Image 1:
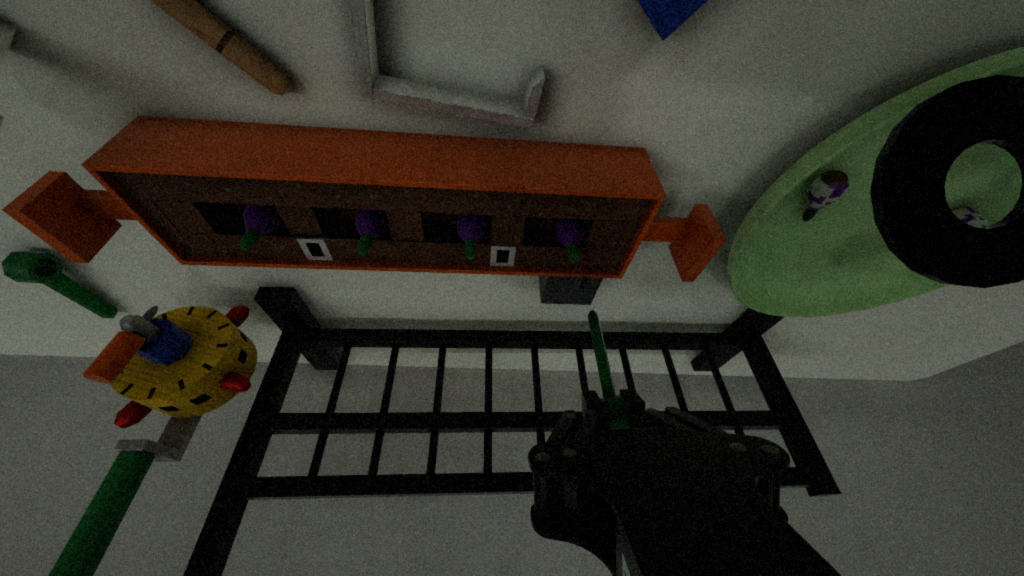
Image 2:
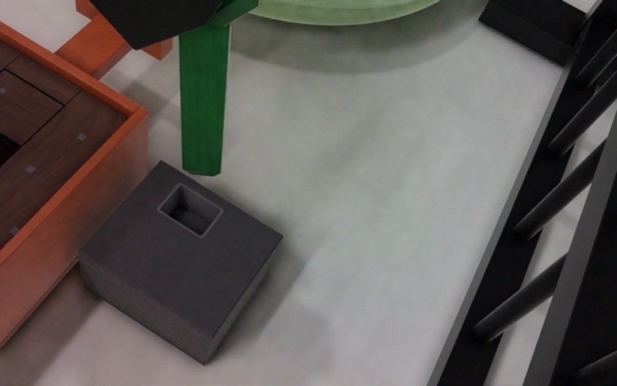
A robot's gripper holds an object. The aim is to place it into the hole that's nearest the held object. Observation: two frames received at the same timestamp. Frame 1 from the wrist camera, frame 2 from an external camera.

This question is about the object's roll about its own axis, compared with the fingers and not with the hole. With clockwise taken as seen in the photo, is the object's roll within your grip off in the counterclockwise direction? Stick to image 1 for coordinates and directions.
Yes
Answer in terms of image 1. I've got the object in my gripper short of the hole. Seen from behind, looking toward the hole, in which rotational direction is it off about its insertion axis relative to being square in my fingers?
Counter-clockwise
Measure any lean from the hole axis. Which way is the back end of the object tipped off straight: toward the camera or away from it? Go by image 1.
The back end is tipped toward the camera.
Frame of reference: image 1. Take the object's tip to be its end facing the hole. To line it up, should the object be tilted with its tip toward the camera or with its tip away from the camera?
Tilt it 4° with its tip toward the camera.
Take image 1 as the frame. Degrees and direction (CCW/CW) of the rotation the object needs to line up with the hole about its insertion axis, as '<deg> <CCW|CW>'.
28 CW
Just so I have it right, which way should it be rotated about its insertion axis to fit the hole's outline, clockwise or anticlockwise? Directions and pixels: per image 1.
Clockwise
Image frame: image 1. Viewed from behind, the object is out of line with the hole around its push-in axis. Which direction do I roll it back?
Clockwise
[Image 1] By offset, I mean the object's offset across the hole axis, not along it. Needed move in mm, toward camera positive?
1.9 mm
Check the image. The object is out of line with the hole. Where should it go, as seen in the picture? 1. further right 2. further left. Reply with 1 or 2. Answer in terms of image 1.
1
